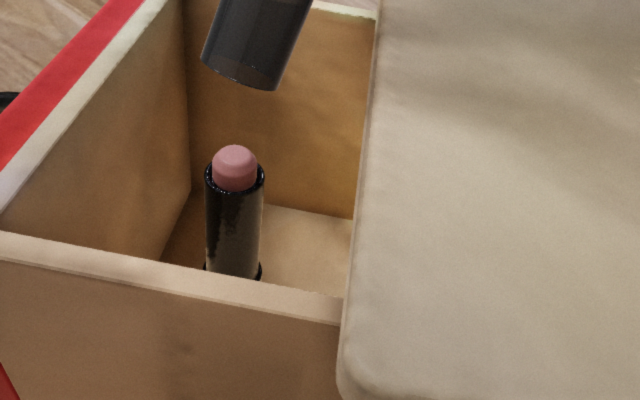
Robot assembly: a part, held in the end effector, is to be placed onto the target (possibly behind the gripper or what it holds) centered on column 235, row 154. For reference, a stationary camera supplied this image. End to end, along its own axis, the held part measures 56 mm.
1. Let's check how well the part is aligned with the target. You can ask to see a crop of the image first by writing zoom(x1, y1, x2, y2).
zoom(140, 0, 380, 240)
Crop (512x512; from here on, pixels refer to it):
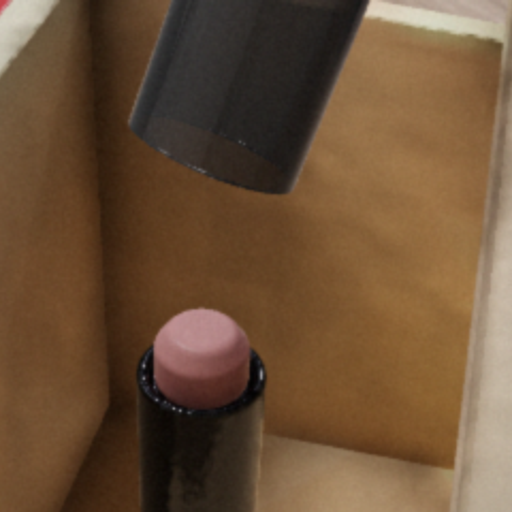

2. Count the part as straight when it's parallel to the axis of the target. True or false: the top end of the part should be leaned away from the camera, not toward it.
False

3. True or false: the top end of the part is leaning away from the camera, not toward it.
True

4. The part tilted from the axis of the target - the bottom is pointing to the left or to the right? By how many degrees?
18° left
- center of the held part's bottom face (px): (212, 154)
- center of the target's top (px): (203, 328)
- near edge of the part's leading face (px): (220, 182)
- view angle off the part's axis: 76°
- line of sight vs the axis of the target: 50°
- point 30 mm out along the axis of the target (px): (211, 105)
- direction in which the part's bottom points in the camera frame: [-0.40, 0.83, 0.38]
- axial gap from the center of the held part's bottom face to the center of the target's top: 23.9 mm
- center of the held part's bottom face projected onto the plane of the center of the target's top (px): (205, 326)
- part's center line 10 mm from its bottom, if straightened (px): (216, 68)
